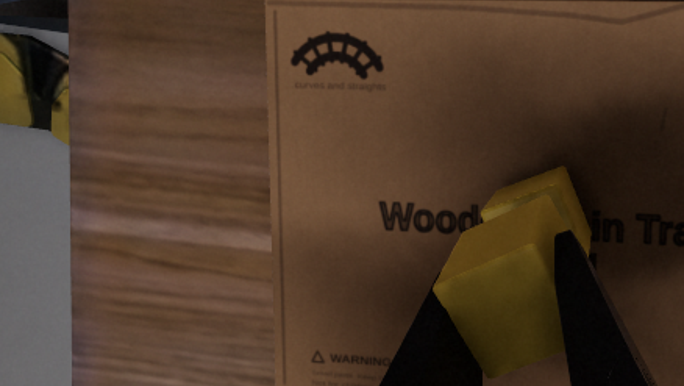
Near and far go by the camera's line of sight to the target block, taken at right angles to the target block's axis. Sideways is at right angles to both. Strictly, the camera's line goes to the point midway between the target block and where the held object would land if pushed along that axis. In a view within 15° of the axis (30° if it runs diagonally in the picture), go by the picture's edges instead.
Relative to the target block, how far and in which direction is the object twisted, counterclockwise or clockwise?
It's twisted 5.5° counterclockwise.
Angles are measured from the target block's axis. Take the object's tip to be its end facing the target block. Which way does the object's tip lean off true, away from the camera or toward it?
Toward
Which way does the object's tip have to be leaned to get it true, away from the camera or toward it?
Away
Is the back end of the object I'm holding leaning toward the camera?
No.
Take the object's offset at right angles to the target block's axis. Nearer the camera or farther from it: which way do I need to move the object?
Farther from it.
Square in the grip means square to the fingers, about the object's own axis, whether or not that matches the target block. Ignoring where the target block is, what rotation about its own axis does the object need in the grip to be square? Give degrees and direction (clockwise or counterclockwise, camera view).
6.0° clockwise
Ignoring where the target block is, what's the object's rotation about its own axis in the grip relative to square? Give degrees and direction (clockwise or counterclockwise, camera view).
6.0° counterclockwise
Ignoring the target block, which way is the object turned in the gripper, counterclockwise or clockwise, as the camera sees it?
It's turned counterclockwise in the gripper.
